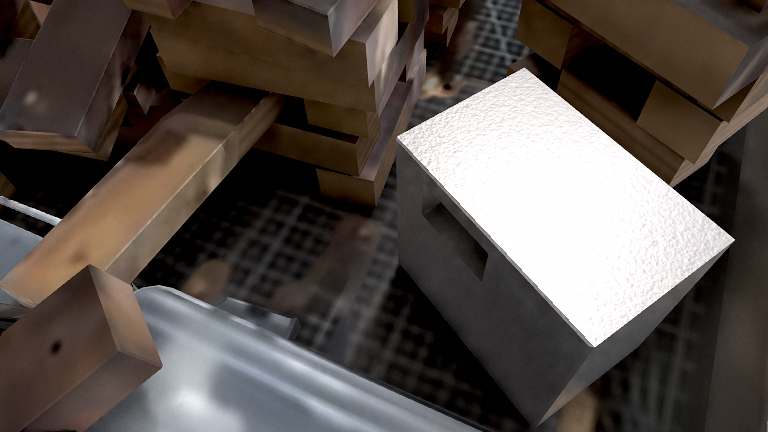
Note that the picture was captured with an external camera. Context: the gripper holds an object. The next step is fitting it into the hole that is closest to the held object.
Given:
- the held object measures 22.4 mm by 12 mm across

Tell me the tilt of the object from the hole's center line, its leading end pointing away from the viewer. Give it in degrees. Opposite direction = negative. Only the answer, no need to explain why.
-15
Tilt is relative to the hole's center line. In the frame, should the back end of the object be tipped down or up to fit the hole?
up
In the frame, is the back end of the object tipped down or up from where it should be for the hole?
down
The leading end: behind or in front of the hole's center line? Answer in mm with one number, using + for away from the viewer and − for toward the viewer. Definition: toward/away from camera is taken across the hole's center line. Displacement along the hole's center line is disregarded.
-6.3
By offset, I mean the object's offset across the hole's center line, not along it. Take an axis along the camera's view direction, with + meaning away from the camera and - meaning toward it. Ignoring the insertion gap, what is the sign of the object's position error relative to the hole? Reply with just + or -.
-
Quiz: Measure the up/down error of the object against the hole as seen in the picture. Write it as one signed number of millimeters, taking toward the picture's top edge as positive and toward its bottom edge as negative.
+20.2 mm
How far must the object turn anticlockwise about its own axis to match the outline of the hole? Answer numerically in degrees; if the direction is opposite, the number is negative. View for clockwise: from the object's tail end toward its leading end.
-7
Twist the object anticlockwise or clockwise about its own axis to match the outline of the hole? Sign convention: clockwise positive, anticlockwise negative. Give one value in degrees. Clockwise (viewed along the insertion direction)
7
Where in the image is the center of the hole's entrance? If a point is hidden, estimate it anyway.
(452, 232)
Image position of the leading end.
(126, 313)
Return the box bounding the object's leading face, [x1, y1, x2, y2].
[88, 262, 165, 367]
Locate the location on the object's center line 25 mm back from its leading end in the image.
(21, 397)
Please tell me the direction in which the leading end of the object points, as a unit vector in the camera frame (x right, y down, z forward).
[0.78, -0.63, 0.04]
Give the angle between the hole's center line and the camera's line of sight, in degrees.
68 degrees
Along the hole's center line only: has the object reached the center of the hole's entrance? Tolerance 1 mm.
No
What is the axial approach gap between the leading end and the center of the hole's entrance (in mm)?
68.7 mm
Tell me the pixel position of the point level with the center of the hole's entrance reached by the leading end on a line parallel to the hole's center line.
(416, 151)
